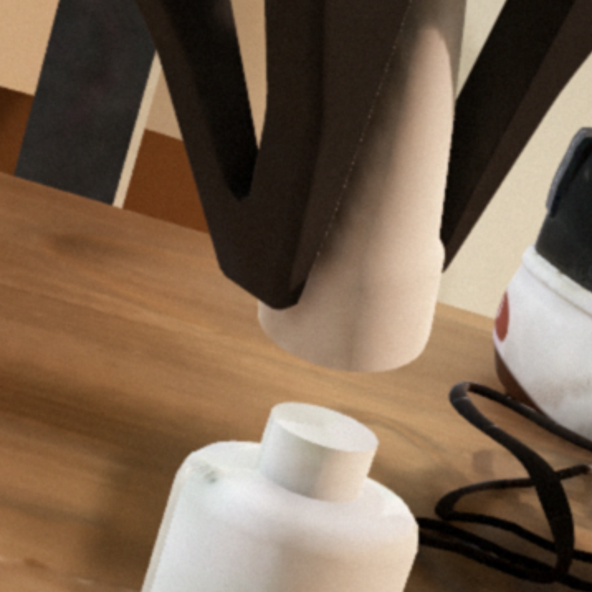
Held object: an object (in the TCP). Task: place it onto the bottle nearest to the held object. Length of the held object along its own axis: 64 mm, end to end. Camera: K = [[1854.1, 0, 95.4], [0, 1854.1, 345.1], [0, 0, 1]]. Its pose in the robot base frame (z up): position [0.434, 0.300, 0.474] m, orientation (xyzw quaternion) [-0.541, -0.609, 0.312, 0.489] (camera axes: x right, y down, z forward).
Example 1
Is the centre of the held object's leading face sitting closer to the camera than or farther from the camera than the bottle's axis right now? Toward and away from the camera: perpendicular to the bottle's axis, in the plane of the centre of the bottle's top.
farther

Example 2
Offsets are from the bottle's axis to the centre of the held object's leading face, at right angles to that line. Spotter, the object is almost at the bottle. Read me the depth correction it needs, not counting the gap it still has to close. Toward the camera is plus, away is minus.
+2 mm

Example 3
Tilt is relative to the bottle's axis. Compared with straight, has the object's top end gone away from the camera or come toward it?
Toward

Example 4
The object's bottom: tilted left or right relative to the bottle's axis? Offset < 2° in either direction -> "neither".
right

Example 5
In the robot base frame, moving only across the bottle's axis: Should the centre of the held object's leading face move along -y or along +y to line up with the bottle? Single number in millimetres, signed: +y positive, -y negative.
+2

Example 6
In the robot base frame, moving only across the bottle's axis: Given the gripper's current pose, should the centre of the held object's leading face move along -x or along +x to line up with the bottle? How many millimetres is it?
2 mm +x

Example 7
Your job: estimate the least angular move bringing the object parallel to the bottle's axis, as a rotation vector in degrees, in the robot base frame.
[-9, -12, 0]

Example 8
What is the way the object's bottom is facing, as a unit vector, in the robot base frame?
[-0.21, 0.15, -0.97]

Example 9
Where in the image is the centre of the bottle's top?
[324, 426]

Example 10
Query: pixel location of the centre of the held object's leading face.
[341, 325]

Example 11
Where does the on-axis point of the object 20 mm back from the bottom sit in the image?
[370, 200]

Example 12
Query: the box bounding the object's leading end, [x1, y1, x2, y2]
[256, 281, 426, 373]

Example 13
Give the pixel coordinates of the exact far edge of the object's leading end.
[353, 285]

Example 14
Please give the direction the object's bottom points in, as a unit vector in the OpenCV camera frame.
[-0.12, 0.84, 0.54]

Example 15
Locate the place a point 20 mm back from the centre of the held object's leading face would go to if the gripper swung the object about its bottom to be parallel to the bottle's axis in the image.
[385, 191]

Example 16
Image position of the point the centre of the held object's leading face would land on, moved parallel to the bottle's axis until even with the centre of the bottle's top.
[310, 417]
